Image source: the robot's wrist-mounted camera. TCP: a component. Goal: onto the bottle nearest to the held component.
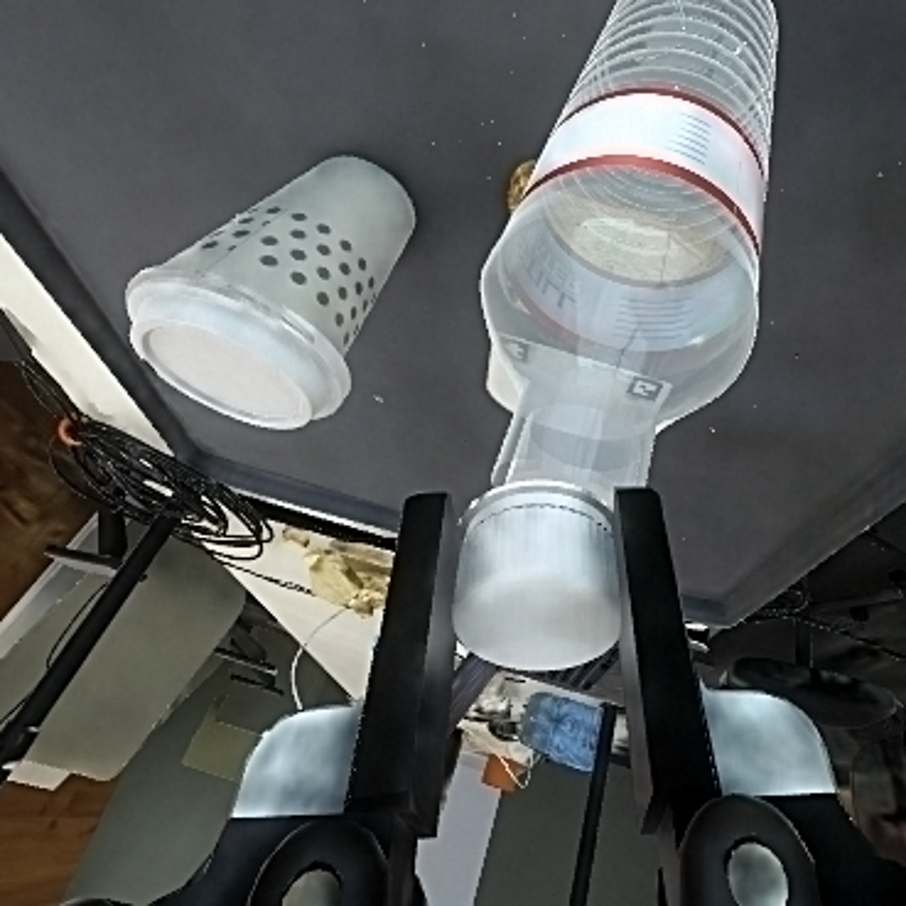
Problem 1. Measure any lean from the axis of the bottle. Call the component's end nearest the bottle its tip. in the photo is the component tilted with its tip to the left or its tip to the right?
left
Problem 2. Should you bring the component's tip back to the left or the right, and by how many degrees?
The right, 12°
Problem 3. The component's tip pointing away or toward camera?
away
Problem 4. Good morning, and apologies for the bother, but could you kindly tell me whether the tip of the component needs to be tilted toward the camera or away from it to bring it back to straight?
Toward
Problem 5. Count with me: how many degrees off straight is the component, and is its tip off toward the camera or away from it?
18 degrees, away from the camera.
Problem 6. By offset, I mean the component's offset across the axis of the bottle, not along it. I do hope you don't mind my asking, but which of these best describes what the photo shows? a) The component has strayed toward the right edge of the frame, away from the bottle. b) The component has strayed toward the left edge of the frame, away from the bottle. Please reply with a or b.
b
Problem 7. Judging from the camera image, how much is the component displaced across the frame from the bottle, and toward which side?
3 mm toward the left
